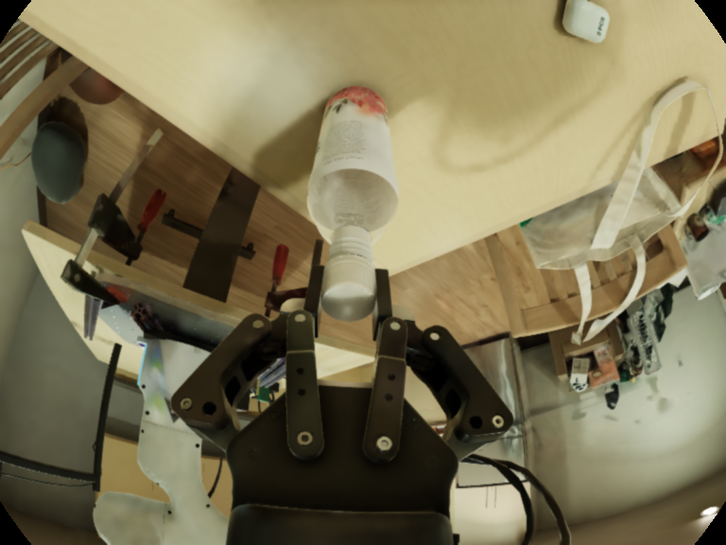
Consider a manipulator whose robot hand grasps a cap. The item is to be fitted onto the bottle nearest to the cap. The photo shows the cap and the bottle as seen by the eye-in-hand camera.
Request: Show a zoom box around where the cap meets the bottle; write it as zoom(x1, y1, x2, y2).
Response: zoom(290, 250, 390, 350)
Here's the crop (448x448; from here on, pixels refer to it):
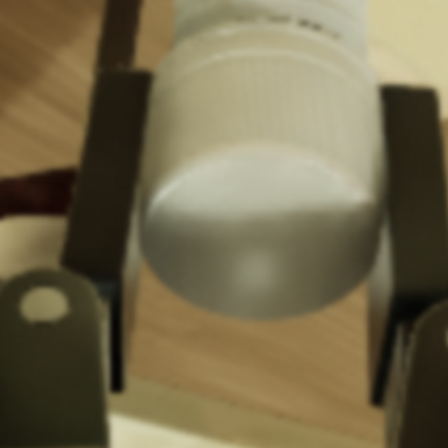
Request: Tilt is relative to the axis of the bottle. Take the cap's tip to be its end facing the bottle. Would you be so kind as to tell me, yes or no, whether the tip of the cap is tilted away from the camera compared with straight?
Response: Yes
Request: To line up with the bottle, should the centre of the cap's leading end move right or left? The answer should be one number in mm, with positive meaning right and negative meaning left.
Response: 0
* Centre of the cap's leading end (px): (265, 117)
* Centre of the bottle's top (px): (268, 72)
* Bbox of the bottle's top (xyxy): [175, 17, 361, 122]
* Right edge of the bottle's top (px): (363, 75)
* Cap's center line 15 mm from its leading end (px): (261, 195)
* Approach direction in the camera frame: [0.00, -0.84, 0.55]
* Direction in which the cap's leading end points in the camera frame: [0.00, -0.62, 0.78]
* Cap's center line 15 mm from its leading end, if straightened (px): (262, 218)
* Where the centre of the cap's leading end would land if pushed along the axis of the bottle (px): (266, 75)
